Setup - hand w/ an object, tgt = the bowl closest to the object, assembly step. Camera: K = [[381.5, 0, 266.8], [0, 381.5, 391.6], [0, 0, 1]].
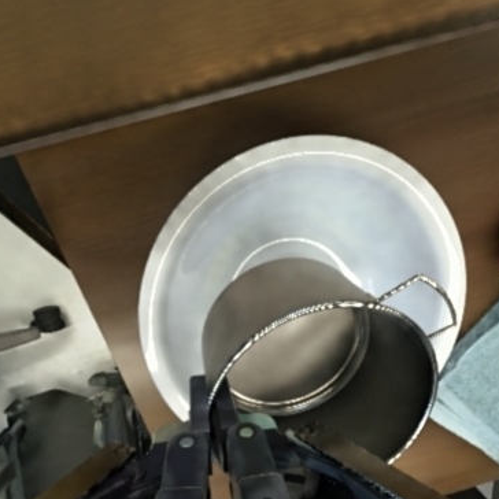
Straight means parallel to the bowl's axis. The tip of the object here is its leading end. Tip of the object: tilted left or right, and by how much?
Left by 2.8°
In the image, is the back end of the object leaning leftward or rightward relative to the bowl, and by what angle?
Rightward, 2.8°
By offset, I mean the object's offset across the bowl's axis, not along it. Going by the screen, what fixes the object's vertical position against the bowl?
Bring it lower
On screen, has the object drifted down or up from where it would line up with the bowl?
Up
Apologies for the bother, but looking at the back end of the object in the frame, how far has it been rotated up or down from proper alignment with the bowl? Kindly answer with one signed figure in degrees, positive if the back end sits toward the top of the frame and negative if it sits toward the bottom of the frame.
-5.1°
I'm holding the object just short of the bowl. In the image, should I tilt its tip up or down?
Down
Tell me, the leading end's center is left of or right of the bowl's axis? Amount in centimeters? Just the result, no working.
left, 2.41 cm
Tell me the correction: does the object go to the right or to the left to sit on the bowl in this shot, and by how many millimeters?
To the right, 24.1 millimeters
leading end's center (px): (285, 342)
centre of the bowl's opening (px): (310, 331)
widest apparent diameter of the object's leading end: 170 px
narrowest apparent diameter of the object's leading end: 146 px
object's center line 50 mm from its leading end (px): (314, 394)
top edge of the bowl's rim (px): (321, 153)
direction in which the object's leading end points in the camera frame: [-0.20, -0.55, 0.81]
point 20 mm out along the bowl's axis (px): (319, 343)
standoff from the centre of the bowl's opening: 3.72 cm
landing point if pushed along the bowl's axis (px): (273, 320)
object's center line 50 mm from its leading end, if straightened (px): (309, 386)
